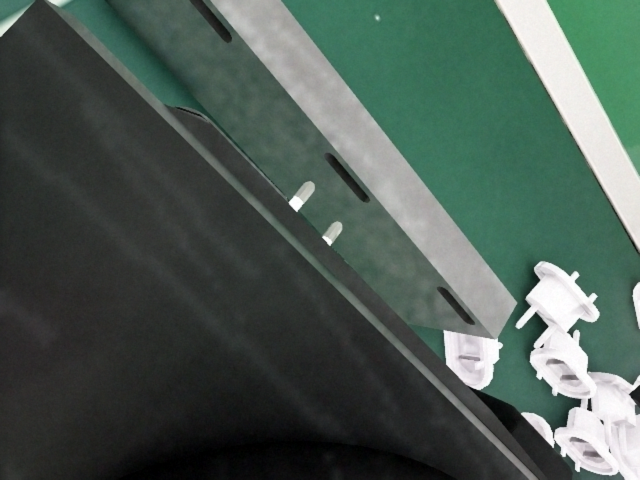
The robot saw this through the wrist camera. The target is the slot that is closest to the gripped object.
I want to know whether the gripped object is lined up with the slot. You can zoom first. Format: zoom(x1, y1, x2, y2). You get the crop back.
zoom(280, 80, 460, 260)
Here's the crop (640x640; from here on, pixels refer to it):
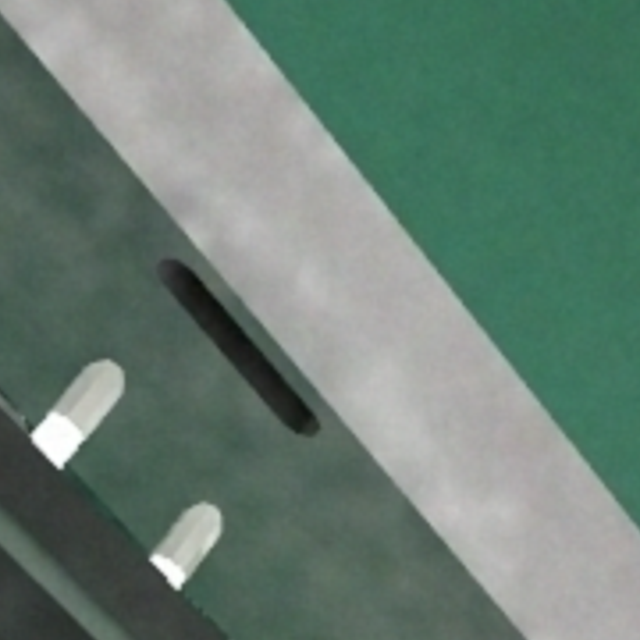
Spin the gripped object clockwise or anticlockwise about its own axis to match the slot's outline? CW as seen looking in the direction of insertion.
Anticlockwise
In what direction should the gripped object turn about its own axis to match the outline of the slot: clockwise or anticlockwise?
Anticlockwise
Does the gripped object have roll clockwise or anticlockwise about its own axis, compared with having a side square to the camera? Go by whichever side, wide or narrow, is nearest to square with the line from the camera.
Clockwise
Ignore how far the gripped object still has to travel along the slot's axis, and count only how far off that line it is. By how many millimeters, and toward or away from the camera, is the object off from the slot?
7 mm toward the camera.
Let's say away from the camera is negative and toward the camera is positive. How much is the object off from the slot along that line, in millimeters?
+7 mm
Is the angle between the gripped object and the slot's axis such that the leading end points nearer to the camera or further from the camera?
Further
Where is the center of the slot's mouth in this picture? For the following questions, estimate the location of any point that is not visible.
[239, 349]
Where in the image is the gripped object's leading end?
[163, 442]
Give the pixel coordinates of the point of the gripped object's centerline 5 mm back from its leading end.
[132, 482]
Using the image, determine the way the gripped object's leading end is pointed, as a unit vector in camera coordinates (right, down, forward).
[0.55, -0.73, 0.40]
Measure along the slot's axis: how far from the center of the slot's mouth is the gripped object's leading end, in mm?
16 mm
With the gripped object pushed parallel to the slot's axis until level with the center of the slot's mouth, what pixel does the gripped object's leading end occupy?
[264, 323]
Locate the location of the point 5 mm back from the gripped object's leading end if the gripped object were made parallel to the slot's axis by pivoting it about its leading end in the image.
[130, 481]
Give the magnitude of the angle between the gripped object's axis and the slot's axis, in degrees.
3
